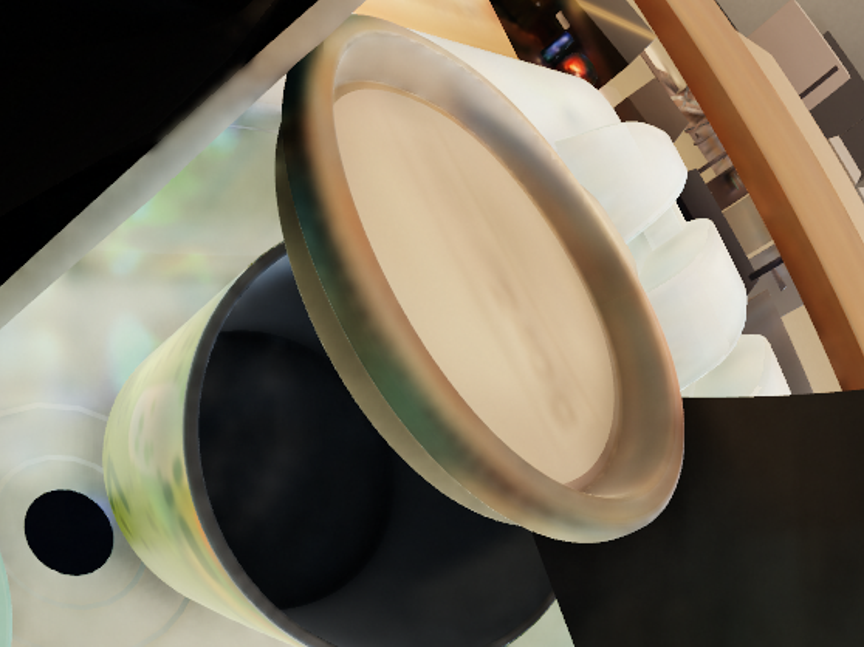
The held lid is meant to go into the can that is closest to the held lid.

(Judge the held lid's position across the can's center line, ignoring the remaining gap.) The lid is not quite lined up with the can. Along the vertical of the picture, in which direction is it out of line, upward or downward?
Upward
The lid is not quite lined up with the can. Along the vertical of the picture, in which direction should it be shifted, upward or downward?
Downward
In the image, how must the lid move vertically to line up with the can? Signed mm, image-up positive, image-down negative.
-16 mm
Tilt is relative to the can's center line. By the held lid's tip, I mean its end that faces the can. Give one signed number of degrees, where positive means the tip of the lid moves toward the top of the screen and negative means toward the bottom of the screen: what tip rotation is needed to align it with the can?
4.1
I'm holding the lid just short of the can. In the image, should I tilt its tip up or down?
Up
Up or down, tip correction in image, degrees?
Up 4.1°
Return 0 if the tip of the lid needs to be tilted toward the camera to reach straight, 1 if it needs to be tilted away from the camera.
1
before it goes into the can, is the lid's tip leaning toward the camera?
yes
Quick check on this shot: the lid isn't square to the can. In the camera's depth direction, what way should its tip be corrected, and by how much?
Away from the camera, 14.1°
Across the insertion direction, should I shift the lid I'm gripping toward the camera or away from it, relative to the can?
I should shift it toward the camera.
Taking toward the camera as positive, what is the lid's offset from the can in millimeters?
-4 mm
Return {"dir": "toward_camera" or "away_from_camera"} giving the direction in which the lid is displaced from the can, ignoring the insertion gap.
{"dir": "away_from_camera"}
